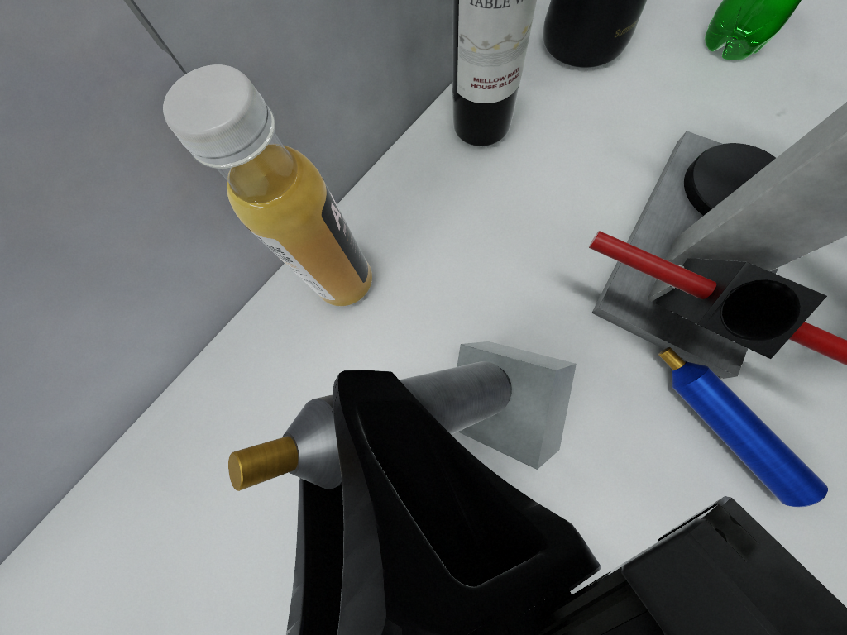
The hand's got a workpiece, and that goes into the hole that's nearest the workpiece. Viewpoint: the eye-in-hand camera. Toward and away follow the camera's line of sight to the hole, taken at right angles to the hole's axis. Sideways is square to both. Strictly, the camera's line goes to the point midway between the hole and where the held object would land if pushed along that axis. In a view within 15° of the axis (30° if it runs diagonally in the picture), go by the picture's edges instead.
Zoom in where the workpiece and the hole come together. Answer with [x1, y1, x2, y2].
[380, 260, 610, 490]
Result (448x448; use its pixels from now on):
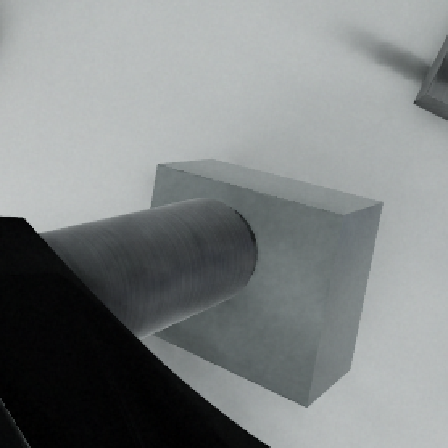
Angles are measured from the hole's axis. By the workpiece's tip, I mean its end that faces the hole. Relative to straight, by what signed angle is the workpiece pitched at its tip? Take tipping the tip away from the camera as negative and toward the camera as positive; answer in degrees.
+3°
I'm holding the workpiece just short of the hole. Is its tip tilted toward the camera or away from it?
Toward the camera.
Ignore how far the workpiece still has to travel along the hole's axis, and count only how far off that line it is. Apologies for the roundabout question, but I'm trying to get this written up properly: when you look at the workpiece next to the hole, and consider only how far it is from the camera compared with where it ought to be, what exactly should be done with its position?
Move it farther from the camera
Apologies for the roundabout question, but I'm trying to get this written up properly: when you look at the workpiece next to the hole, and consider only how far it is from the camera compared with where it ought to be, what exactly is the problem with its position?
It's too close to the camera
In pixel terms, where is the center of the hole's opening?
(216, 247)
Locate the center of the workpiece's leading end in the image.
(210, 248)
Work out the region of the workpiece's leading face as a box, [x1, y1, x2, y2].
[168, 197, 257, 299]
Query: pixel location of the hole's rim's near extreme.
(254, 235)
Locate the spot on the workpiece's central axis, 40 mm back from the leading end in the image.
(116, 279)
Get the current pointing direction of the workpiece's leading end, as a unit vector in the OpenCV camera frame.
[0.68, -0.03, 0.74]
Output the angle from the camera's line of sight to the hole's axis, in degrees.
30°
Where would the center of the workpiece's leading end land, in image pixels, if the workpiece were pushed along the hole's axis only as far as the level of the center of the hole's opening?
(263, 232)
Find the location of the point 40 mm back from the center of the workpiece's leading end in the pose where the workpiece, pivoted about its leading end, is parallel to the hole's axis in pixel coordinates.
(123, 274)
